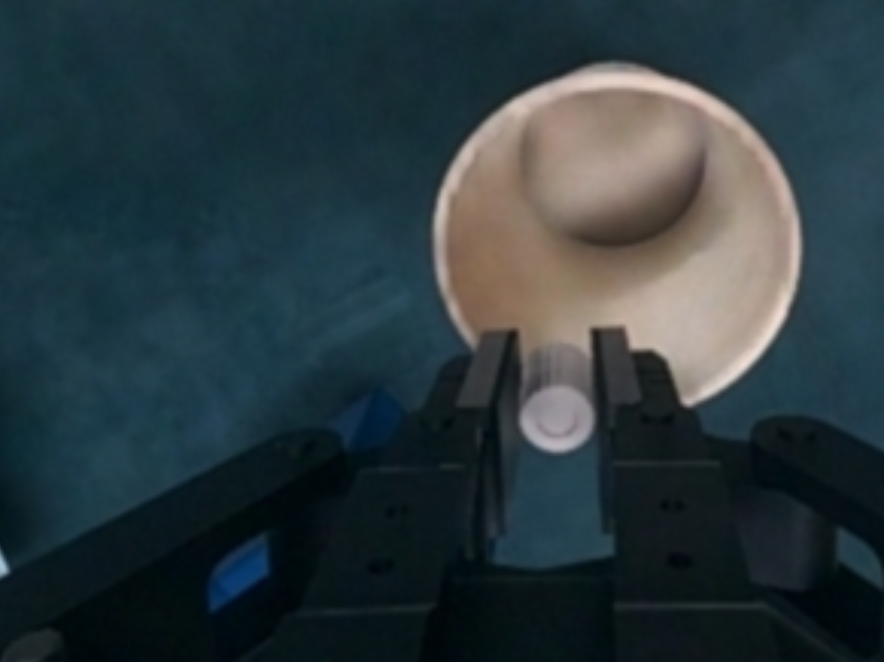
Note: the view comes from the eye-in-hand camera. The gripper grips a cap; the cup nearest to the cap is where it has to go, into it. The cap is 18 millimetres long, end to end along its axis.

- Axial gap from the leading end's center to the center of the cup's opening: 3.0 mm
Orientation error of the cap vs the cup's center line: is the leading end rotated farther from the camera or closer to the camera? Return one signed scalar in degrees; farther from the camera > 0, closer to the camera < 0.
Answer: 0.0
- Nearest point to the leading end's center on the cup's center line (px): x=614, y=263
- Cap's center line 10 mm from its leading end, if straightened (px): x=555, y=398
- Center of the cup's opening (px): x=614, y=257
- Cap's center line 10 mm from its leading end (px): x=557, y=398
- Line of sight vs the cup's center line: 19.8°
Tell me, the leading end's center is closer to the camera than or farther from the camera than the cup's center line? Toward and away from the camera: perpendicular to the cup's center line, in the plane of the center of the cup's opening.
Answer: Farther
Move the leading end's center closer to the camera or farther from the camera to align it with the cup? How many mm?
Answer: 24.2 mm closer
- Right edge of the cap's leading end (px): x=594, y=373
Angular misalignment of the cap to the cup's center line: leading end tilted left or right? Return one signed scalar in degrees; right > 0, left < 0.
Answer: -1.7
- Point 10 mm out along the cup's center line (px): x=615, y=275
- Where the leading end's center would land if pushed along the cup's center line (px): x=558, y=366
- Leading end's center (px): x=557, y=373
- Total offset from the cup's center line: 26.7 mm
